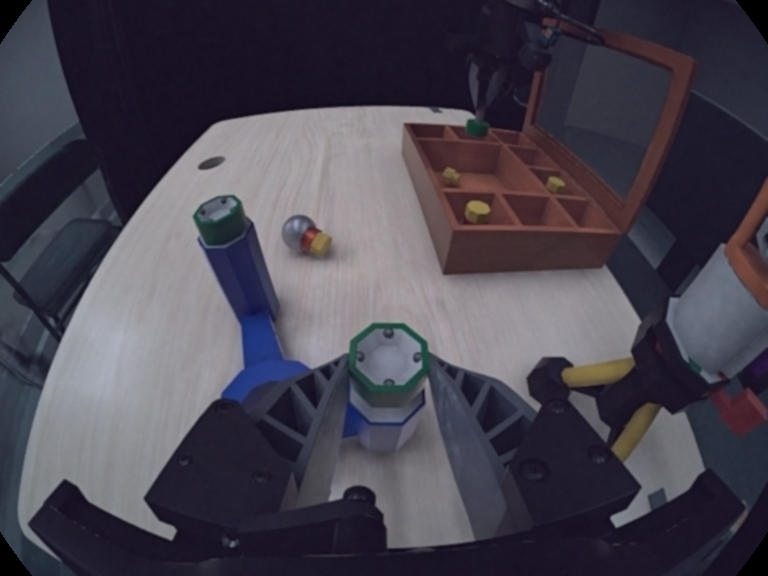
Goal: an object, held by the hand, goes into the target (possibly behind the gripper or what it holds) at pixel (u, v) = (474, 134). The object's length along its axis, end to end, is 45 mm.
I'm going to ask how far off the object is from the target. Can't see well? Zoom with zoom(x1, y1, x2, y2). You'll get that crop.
zoom(410, 70, 510, 170)
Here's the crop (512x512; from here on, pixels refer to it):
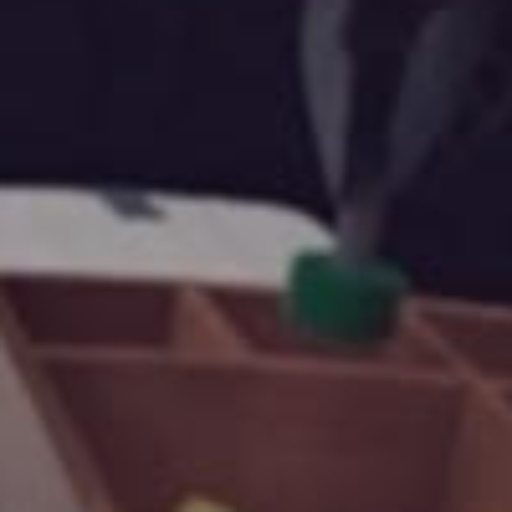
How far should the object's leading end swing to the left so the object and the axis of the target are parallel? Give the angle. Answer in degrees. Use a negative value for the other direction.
-1
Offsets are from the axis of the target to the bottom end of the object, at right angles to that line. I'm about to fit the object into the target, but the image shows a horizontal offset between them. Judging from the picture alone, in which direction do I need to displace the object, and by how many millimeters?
Left, 2.7 mm.
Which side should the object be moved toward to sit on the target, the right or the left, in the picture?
left
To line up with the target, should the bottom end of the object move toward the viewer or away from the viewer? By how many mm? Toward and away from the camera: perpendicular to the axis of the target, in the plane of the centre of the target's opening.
Hard to tell from this view: probably between 11.0 mm toward and 9.0 mm away. I'd look again from closer, or from another side.
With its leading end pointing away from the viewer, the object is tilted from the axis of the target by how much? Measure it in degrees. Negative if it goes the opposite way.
-1
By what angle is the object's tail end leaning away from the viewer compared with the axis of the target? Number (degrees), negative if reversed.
1
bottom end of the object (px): [339, 324]
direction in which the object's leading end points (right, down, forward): [-0.04, 0.67, 0.74]
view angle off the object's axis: 73°
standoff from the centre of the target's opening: 3.3 mm
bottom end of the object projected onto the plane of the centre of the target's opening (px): [337, 335]
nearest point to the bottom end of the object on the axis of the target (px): [330, 318]
